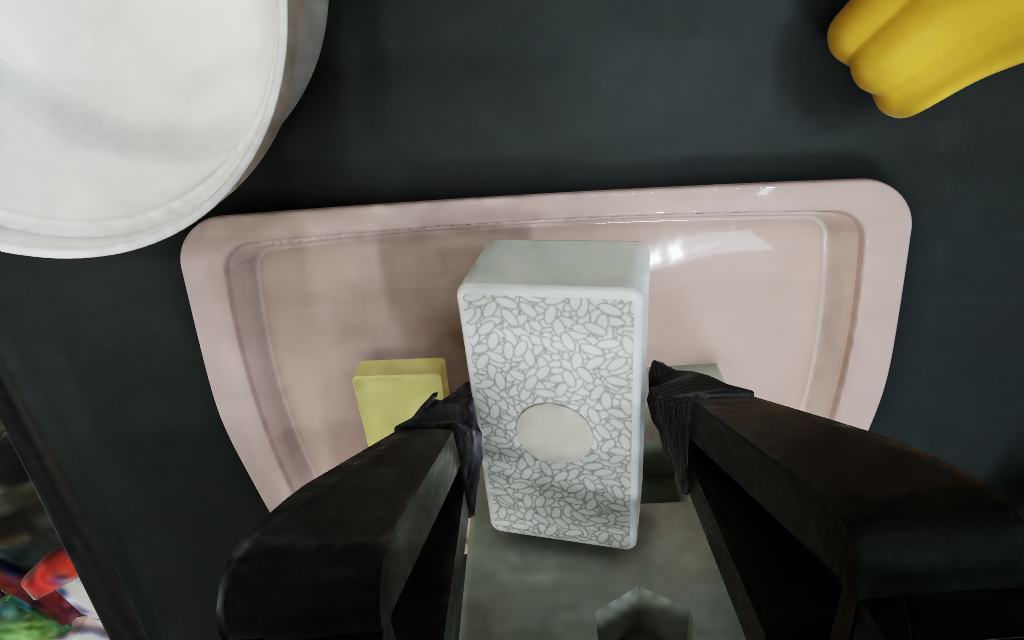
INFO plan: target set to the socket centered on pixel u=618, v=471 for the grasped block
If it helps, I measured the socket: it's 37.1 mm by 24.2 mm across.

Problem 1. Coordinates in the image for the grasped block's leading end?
(569, 506)

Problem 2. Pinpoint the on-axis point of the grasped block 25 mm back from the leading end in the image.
(564, 434)

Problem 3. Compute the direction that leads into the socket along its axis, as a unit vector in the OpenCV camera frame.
[0.09, 0.85, 0.51]

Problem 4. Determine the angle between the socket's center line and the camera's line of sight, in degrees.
45

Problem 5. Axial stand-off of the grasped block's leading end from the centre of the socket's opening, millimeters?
2.9 mm

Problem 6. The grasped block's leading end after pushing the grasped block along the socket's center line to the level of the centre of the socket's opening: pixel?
(570, 514)

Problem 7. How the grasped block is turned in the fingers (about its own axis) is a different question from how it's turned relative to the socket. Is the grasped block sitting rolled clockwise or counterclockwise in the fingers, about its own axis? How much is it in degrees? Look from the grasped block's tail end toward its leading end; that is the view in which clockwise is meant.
15 degrees clockwise

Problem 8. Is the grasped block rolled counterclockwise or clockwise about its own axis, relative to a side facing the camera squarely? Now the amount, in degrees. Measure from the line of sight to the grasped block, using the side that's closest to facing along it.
12 degrees clockwise

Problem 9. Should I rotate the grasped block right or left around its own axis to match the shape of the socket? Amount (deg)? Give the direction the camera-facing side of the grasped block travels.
13 degrees right

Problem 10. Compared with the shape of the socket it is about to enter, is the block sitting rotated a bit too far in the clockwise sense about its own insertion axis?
Yes

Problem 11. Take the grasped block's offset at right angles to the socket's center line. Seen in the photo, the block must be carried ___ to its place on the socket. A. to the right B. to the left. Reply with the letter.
A

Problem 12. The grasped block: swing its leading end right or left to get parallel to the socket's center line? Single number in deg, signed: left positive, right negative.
0

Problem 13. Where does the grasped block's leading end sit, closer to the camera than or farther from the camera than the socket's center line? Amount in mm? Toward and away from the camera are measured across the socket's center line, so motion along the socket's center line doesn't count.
15.5 mm closer
